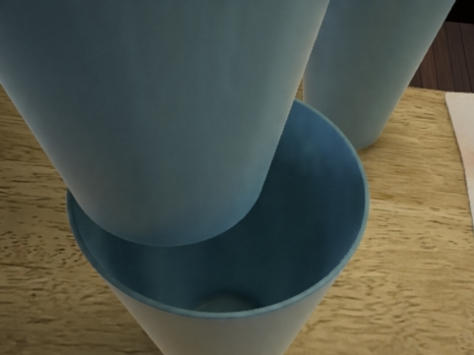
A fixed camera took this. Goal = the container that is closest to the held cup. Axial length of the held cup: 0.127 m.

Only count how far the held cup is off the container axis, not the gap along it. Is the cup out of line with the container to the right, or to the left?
left

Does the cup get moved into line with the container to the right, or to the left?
right
